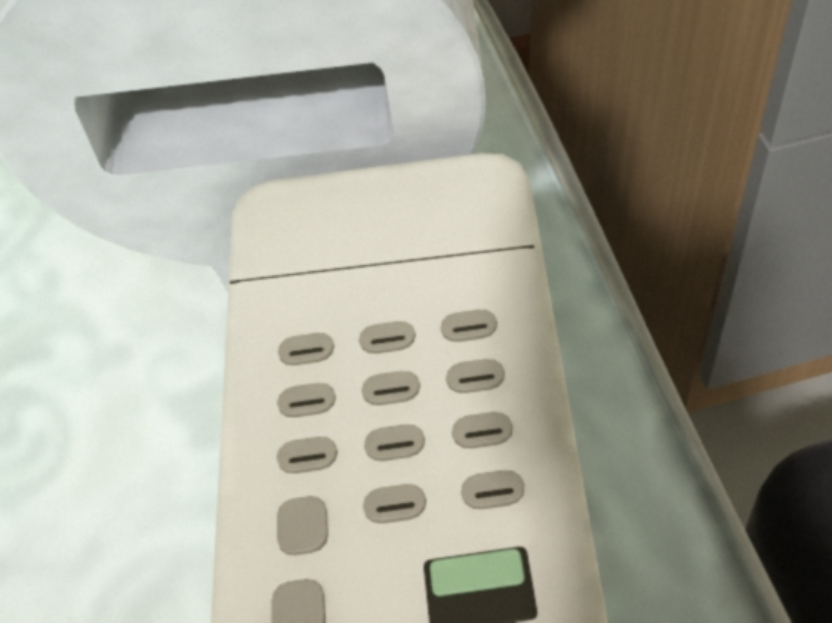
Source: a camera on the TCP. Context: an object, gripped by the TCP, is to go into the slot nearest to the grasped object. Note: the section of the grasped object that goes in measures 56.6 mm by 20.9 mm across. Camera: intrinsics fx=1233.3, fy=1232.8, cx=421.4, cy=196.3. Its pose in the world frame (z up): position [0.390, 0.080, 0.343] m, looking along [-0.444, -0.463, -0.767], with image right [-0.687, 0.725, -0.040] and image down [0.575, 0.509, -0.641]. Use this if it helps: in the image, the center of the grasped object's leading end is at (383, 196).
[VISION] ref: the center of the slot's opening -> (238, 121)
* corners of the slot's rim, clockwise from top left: (69, 97), (382, 61), (395, 143), (105, 176)
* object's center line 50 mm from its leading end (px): (397, 407)
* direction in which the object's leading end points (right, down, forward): [-0.07, -0.71, 0.70]
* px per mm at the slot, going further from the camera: 3.6
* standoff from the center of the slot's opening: 0.009 m
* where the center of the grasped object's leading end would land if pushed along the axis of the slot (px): (381, 164)
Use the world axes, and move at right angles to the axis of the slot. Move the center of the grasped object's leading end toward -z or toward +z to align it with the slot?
+z
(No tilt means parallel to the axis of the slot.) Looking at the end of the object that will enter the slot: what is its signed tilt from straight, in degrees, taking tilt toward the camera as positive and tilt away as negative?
-4.6°
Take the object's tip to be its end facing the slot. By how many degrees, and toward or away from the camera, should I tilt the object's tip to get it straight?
4.6 degrees, toward the camera.
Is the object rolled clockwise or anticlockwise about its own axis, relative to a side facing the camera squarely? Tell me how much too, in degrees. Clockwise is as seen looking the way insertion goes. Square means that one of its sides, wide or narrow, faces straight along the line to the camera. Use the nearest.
anticlockwise, 5.1 deg
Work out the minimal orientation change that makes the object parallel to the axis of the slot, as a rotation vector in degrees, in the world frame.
[-3, 3, -1]
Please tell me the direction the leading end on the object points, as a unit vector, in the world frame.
[-0.67, -0.74, -0.08]
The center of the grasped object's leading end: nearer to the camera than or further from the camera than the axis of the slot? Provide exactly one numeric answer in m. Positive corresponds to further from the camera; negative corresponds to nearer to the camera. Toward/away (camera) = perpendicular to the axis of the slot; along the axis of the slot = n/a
0.013
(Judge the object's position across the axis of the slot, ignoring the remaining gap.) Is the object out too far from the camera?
Yes
